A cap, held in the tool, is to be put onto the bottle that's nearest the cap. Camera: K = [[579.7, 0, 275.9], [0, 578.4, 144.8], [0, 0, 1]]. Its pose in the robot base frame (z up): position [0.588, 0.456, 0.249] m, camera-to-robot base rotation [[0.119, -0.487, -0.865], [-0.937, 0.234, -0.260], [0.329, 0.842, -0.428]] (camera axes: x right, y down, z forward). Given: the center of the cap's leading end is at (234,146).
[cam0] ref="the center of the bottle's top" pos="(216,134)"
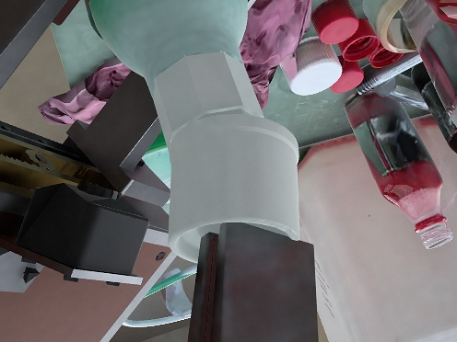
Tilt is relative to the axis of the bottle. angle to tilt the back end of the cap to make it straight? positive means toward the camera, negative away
-5.8°
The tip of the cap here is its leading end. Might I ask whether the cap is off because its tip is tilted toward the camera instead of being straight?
No
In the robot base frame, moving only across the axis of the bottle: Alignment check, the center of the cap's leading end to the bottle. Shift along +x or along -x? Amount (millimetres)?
-x, 4.3 mm
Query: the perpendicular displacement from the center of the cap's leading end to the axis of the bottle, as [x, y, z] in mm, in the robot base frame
[-4.3, 2.5, 0.0]
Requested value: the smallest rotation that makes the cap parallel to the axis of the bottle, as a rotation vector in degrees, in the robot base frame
[17, -2, 0]
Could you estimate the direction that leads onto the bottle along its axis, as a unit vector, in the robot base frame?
[0.00, 0.00, -1.00]
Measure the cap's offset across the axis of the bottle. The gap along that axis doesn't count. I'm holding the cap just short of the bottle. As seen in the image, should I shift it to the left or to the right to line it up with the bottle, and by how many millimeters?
To the left, 3.3 mm
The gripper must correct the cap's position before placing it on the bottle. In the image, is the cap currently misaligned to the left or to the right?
To the right
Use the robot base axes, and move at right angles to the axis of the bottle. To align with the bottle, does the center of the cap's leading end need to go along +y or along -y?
+y
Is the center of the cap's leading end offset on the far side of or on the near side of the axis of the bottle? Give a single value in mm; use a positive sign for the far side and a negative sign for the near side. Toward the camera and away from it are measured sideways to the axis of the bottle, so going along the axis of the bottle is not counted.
-3.7
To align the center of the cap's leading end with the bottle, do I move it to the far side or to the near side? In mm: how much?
far side, 3.7 mm
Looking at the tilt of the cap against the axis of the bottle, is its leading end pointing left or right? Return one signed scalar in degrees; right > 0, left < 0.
16.6
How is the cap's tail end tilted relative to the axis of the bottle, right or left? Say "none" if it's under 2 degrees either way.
left
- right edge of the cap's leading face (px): (297,140)
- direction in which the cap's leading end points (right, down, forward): [-0.04, -0.85, 0.52]
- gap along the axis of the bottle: 6.6 mm
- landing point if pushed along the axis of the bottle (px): (226,123)
